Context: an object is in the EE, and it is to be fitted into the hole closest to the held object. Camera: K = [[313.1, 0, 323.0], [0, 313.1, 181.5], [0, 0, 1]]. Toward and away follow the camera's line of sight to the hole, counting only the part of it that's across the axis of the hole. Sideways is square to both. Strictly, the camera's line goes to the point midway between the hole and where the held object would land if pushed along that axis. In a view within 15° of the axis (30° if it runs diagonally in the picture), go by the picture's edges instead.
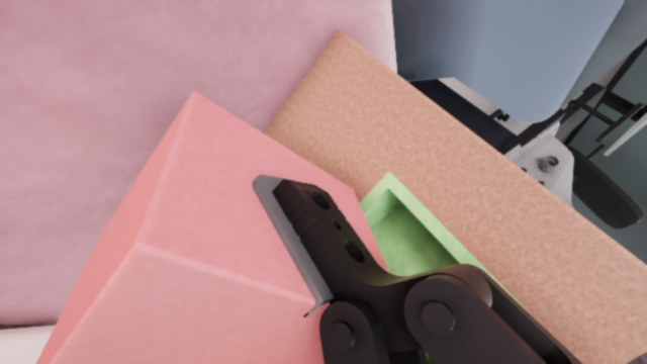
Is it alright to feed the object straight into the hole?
No. Swing the object's tail end 26.3 deg toward the bottom of the picture and 7.1 deg nearer to the camera, pivoting on its leading end. Turn it 4.1 deg anticlockwise, as seen from its tail end. Move the object 12.7 mm toward the bottom of the picture and 17.4 mm nearer to the camera. Then guide it straight in.
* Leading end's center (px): [313, 300]
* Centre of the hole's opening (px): [381, 311]
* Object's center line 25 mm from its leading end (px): [260, 282]
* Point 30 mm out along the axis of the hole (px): [341, 331]
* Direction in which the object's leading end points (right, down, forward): [0.74, 0.44, 0.51]
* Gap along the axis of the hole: 16.1 mm
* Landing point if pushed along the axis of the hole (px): [335, 293]
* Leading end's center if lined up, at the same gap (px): [362, 321]
